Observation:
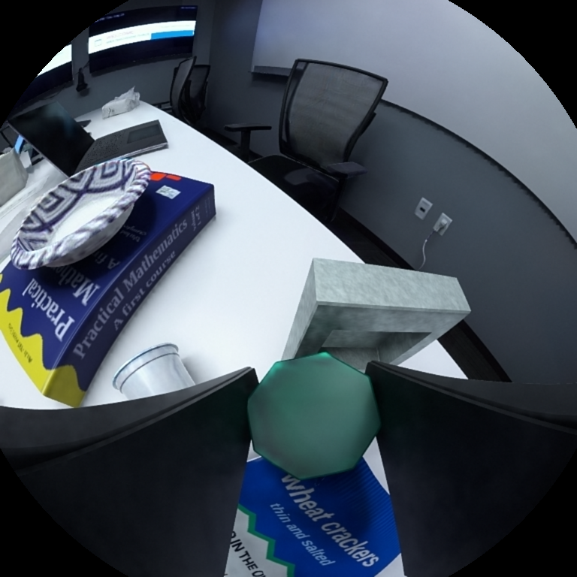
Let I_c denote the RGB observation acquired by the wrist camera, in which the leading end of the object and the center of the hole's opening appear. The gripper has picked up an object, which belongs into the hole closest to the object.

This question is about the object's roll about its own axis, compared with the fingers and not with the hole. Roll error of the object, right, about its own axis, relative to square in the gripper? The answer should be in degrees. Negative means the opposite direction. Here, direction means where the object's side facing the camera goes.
-2
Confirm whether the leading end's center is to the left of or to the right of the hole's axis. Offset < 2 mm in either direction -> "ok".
Left
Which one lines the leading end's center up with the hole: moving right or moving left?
Right
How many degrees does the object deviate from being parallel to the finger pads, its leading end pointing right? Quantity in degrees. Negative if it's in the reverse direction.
-9
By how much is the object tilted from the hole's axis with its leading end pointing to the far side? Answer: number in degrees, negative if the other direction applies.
-6
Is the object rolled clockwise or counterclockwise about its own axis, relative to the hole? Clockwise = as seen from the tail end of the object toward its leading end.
Counterclockwise
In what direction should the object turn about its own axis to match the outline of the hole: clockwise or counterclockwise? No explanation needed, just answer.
Clockwise
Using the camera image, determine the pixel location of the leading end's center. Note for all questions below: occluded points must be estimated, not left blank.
[303, 368]
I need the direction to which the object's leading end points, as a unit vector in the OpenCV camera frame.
[-0.17, -0.83, 0.52]
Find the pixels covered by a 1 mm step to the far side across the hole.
0.9
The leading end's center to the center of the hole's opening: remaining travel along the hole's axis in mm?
4.1 mm
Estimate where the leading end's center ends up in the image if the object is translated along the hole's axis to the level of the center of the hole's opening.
[303, 358]
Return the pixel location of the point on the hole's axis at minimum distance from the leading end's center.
[364, 364]
